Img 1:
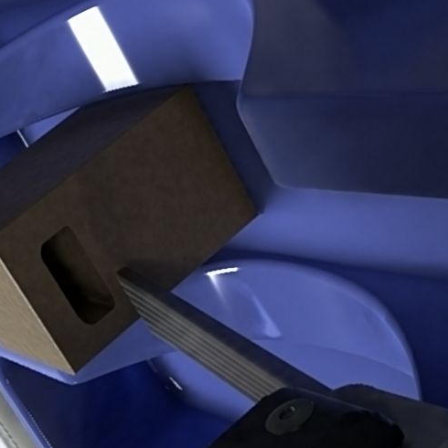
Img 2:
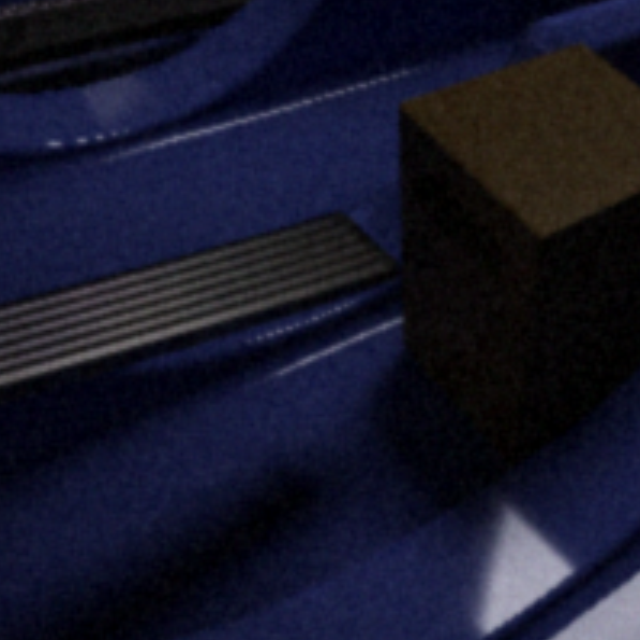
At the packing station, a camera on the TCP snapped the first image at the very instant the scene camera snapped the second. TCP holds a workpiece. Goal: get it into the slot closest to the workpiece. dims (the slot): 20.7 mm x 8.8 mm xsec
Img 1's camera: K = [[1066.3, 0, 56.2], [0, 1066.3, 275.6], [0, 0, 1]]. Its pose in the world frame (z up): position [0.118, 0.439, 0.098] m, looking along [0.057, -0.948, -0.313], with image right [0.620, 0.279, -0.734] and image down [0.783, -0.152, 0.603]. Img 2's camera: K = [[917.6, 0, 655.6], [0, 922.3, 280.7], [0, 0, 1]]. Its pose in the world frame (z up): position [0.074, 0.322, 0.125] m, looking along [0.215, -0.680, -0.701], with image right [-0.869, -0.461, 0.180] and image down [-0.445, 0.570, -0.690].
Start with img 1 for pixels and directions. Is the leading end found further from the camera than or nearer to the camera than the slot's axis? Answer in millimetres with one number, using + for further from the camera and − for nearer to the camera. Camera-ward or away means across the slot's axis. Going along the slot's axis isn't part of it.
9
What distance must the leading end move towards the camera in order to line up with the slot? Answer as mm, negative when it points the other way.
9
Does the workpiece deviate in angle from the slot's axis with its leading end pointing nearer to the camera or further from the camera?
further
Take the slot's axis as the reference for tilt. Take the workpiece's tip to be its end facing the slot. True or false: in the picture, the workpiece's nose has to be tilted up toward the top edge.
False
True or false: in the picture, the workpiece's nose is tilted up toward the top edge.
True
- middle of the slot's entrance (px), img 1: (77, 277)
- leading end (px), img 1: (137, 299)
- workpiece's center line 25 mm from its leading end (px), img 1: (181, 328)
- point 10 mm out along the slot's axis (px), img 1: (102, 283)
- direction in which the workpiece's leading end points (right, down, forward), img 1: [-0.24, -0.18, 0.96]
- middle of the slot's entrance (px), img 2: (459, 224)
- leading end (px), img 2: (374, 241)
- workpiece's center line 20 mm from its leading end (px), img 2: (251, 277)
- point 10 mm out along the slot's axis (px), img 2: (401, 249)
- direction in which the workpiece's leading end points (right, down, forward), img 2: [0.60, -0.28, 0.75]
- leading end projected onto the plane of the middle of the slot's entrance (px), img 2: (430, 217)
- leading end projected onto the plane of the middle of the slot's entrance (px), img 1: (111, 293)
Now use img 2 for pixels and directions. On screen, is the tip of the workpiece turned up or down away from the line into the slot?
down
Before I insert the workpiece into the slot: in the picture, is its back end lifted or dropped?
Lifted
